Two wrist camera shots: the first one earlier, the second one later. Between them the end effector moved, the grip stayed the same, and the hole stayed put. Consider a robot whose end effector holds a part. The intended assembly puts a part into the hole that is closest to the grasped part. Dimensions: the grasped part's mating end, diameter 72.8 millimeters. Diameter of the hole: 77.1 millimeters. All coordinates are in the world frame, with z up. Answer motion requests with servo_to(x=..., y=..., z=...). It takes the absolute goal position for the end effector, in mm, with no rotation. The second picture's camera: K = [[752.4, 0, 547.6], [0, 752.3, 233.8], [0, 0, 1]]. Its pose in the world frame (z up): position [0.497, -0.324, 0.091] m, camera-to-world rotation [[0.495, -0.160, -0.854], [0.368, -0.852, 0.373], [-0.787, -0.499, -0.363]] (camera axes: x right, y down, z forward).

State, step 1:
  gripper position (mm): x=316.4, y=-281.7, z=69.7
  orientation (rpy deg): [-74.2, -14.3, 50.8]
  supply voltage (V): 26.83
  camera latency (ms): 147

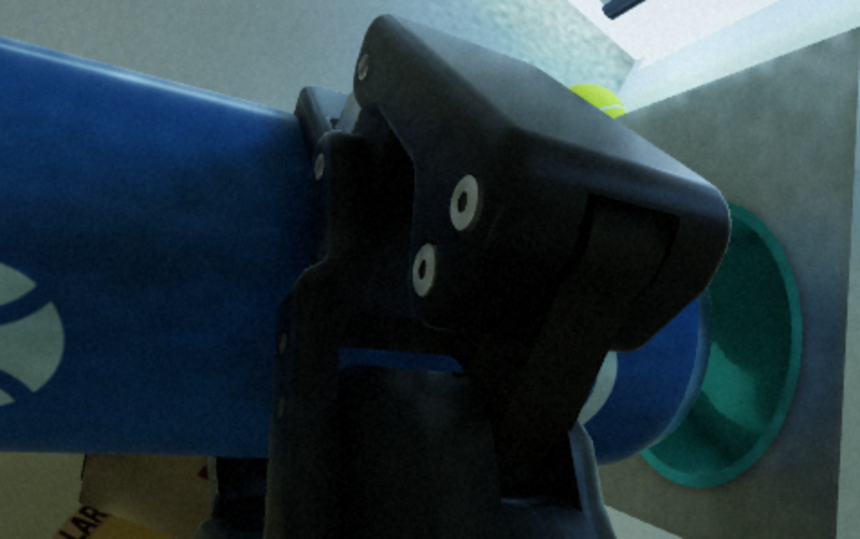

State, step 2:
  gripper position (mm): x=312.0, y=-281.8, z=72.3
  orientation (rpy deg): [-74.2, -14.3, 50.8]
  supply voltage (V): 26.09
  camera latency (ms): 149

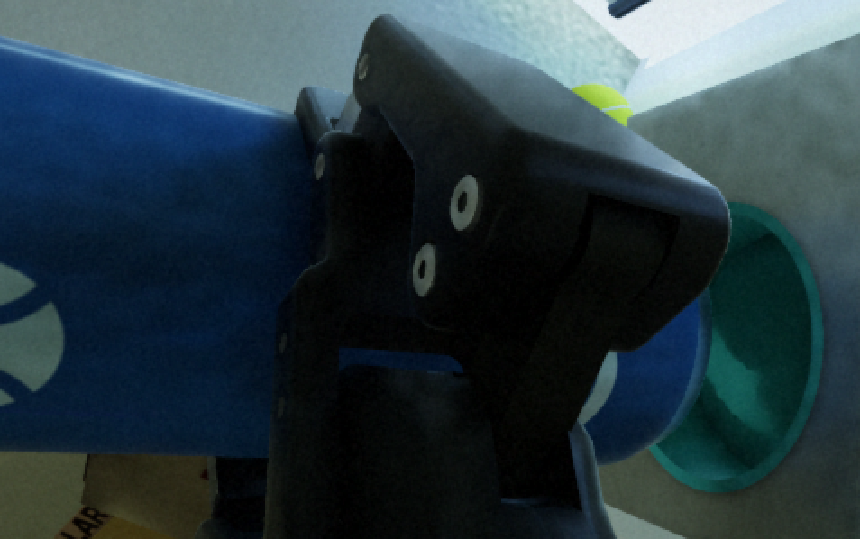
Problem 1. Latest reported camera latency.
149 ms
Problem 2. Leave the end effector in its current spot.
servo_to(x=312.0, y=-281.8, z=72.3)
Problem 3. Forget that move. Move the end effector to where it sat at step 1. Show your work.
Now at x=312.0, y=-281.8, z=72.3
Move by x=4.4, y=0.1, z=-2.6
x: 312.0 + 4.4 = 316.4
y: -281.8 + 0.1 = -281.7
z: 72.3 - 2.6 = 69.7
=> servo_to(x=316.4, y=-281.7, z=69.7)
